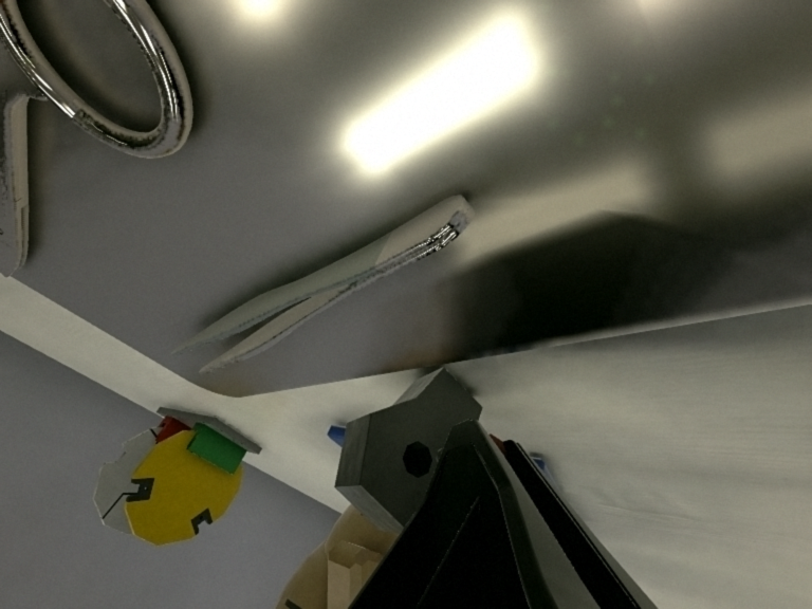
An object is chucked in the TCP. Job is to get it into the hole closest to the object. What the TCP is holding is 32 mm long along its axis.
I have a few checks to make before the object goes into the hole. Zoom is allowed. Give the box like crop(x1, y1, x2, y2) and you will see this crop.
crop(370, 400, 480, 510)
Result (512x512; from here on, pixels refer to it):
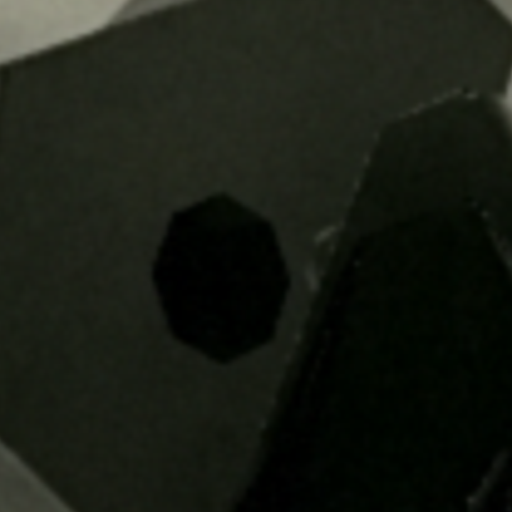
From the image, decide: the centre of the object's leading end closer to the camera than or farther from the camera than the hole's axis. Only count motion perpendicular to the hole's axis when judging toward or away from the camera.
Farther
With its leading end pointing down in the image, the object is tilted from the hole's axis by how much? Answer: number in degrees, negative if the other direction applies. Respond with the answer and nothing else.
-3
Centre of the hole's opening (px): [222, 277]
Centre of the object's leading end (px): [314, 269]
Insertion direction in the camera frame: [-0.47, 0.38, 0.79]
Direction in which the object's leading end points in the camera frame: [-0.49, 0.34, 0.81]
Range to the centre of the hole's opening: 16.9 cm
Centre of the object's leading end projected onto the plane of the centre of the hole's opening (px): [259, 277]
